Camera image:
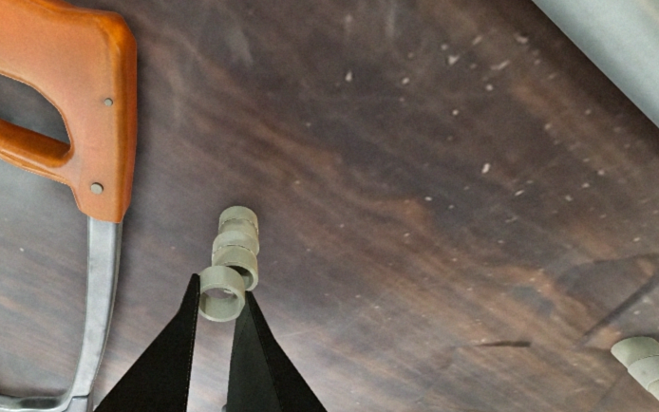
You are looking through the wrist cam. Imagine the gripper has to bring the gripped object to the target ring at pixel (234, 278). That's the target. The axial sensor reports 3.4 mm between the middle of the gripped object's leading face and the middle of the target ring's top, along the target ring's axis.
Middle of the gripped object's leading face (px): x=219, y=284
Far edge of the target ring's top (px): x=233, y=294
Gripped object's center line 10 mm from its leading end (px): x=219, y=302
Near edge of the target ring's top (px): x=235, y=261
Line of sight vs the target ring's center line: 50 degrees
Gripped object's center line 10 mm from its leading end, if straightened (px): x=218, y=304
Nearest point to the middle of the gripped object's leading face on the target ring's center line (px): x=234, y=285
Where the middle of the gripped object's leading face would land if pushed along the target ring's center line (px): x=220, y=277
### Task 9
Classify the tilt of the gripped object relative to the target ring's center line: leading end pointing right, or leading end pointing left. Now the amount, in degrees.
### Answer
Left, 1 degree
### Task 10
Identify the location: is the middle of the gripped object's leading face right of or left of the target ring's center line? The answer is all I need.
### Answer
Left
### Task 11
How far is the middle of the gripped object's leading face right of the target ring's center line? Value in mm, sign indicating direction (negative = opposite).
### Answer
-6.3
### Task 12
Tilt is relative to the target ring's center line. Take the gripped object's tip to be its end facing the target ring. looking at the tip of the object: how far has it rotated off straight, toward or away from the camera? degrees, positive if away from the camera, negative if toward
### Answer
+6°
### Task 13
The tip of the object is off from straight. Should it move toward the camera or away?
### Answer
toward
